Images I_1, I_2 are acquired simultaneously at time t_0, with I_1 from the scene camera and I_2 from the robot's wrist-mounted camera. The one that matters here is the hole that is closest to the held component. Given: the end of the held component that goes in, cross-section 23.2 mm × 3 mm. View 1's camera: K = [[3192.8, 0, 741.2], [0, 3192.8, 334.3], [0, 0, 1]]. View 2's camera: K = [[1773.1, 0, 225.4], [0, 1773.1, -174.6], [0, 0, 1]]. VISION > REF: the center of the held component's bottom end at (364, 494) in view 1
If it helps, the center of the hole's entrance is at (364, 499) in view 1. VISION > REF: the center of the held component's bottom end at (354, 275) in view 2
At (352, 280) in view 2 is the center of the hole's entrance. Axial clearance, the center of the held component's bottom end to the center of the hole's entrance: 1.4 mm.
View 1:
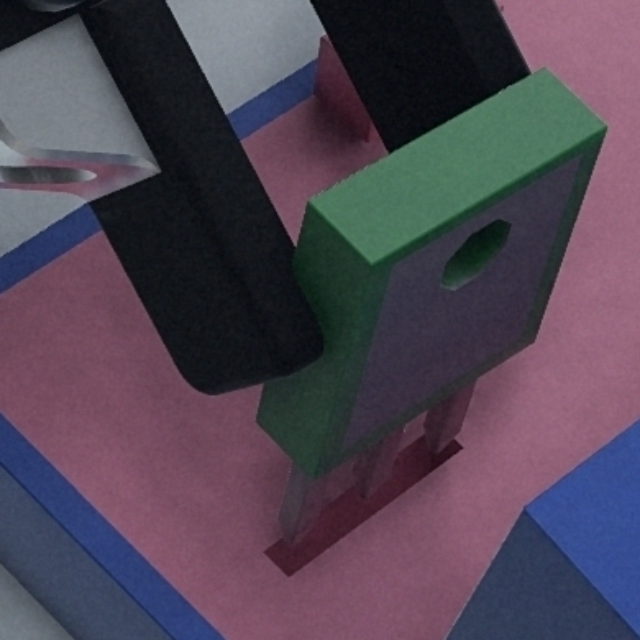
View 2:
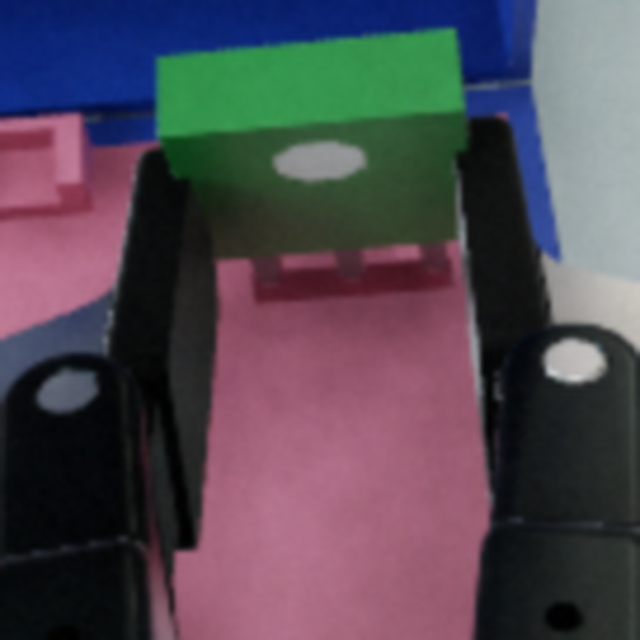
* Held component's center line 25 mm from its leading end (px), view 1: (406, 351)
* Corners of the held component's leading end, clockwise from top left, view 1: (279, 538), (435, 439), (447, 451), (291, 551)
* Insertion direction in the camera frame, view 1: [-0.19, 0.57, 0.80]
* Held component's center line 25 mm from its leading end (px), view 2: (335, 196)
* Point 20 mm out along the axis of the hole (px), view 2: (352, 219)
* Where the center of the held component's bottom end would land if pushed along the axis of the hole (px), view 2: (355, 279)
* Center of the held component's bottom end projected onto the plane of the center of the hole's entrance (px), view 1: (363, 501)

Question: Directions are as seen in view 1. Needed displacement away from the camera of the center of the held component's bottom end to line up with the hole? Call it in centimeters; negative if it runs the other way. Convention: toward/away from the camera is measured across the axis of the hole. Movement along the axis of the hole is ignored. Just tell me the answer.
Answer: 0.0

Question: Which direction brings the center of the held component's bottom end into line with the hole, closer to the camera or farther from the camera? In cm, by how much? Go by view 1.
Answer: 0.0 cm

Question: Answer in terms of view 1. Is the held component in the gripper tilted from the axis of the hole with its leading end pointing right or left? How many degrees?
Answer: 3° left

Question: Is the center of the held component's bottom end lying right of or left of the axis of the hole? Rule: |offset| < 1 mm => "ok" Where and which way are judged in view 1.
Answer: ok

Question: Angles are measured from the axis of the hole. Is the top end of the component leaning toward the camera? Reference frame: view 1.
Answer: No

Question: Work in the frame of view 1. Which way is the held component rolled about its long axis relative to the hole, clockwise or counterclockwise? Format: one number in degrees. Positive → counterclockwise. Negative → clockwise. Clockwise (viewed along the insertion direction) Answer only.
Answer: -2
